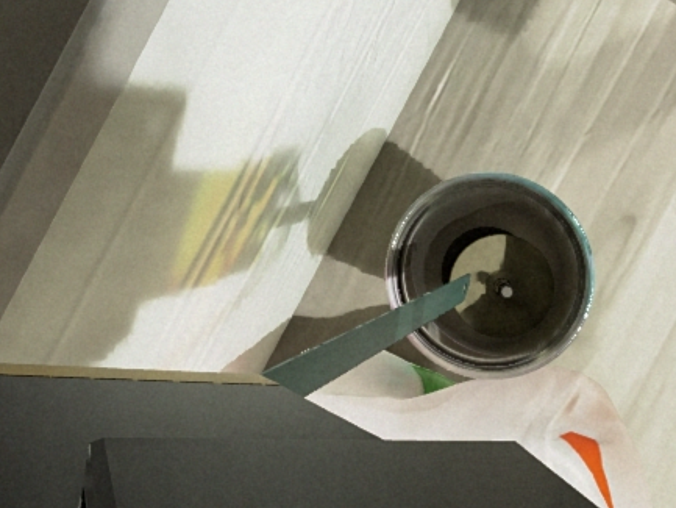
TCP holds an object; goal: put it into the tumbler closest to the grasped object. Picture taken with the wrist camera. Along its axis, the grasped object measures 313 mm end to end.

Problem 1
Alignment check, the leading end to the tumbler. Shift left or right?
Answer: right
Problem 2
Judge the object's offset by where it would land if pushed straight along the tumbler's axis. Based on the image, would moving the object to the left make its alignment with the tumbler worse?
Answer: Yes
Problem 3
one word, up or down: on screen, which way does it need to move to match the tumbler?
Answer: up
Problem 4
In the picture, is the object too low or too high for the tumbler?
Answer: It's too low in the picture.
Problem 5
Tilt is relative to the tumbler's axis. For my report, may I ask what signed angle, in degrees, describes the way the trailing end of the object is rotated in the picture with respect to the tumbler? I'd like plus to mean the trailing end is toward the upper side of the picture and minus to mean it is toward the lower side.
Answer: -5°
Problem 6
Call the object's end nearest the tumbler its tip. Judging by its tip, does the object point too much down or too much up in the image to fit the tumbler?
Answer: up
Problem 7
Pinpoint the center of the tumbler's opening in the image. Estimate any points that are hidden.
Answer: (487, 274)
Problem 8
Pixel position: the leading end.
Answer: (468, 284)
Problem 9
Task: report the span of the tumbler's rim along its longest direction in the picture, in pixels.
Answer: 201
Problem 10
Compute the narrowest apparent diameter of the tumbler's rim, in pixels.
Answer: 195
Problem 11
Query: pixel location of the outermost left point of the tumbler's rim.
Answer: (390, 273)
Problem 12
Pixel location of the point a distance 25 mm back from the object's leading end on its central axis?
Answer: (454, 292)
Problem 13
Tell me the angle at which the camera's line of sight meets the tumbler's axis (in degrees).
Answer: 2
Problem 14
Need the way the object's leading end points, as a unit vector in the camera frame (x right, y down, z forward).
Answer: [0.39, 0.00, 0.92]
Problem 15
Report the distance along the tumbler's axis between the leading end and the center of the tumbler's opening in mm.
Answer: Can't tell exactly when looking along the axis: roughly 0 to 34 mm. A side view would help.
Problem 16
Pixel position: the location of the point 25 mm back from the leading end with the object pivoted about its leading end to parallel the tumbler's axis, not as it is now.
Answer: (466, 286)
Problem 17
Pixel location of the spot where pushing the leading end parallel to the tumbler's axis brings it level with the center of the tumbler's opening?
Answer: (469, 283)
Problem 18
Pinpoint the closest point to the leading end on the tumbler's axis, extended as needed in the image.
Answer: (487, 274)
